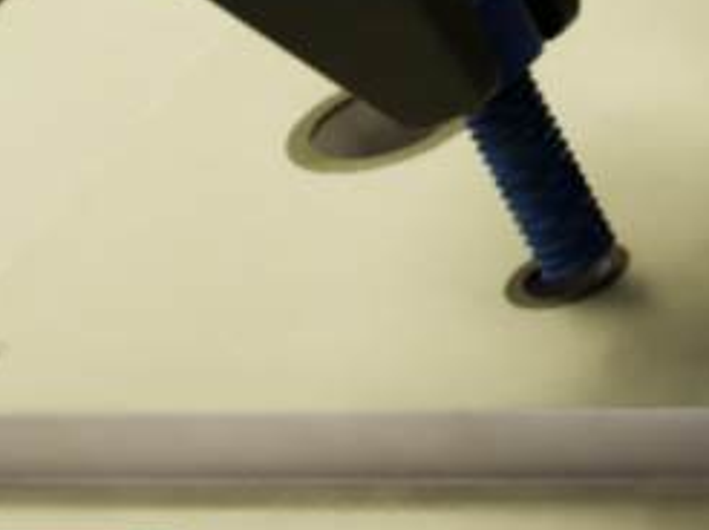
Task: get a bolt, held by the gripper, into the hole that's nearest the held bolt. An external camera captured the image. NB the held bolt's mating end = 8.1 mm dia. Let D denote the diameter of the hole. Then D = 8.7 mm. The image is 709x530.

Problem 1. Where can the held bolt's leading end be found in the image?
(580, 260)
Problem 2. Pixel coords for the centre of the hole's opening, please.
(566, 274)
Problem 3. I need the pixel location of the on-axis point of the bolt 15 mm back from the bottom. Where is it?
(511, 125)
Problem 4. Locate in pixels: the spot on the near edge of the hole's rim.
(573, 293)
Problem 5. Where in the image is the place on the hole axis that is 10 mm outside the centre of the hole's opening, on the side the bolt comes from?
(536, 185)
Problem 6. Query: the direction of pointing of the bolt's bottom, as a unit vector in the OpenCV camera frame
[0.43, 0.86, 0.27]
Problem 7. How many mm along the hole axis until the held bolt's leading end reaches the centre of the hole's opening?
2.8 mm
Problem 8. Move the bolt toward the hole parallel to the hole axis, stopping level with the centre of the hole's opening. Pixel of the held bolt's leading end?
(589, 285)
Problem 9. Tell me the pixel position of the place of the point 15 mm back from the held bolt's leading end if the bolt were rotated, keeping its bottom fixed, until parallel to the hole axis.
(535, 125)
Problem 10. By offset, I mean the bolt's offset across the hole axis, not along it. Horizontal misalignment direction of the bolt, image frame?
right
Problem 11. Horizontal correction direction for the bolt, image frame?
left
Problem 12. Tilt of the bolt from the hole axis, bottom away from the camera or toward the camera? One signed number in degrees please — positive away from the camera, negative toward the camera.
-11
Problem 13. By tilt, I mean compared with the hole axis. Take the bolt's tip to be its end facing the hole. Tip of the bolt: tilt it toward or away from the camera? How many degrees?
Away, 11°
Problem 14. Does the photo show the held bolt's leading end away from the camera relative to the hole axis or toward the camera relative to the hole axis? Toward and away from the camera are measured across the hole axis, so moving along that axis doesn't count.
Toward
